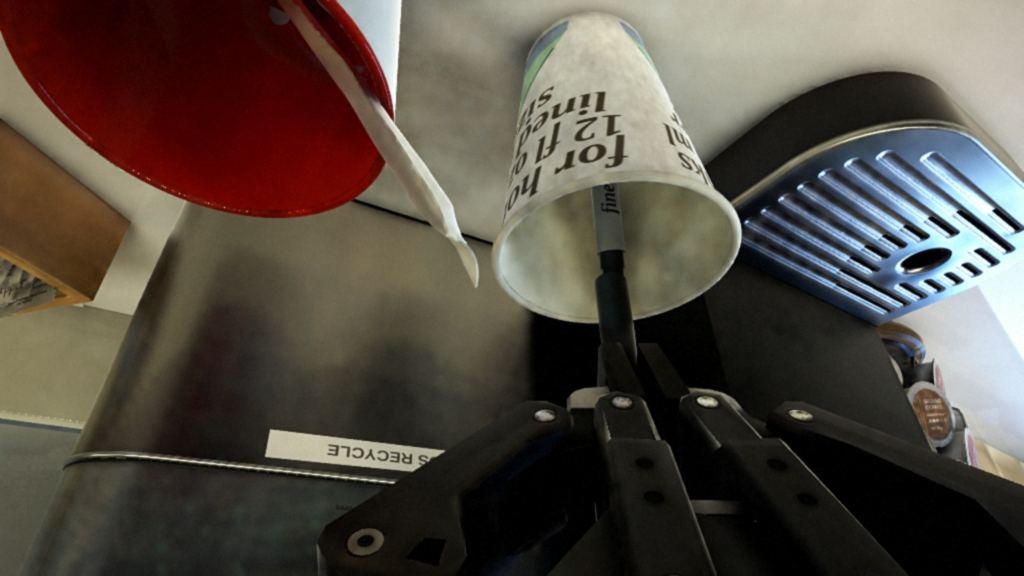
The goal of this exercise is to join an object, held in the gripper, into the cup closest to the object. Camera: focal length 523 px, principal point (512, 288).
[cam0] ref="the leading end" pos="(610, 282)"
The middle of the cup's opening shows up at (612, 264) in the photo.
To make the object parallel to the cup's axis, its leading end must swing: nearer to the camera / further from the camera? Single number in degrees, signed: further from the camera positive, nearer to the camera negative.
-8.3
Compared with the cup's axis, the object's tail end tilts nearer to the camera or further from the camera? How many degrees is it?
8.3° nearer
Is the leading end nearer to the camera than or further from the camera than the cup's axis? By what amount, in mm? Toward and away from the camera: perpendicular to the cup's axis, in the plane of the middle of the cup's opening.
6 mm further
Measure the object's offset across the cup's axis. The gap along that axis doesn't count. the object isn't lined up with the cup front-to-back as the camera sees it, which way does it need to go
forward, toward the camera
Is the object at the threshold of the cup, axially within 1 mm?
no
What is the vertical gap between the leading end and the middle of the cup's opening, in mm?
4
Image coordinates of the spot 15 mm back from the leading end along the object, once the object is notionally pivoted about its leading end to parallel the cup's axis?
(615, 317)
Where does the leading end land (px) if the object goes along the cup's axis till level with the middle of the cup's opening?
(609, 273)
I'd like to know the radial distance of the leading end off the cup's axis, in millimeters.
6
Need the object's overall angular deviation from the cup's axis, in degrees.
8.3
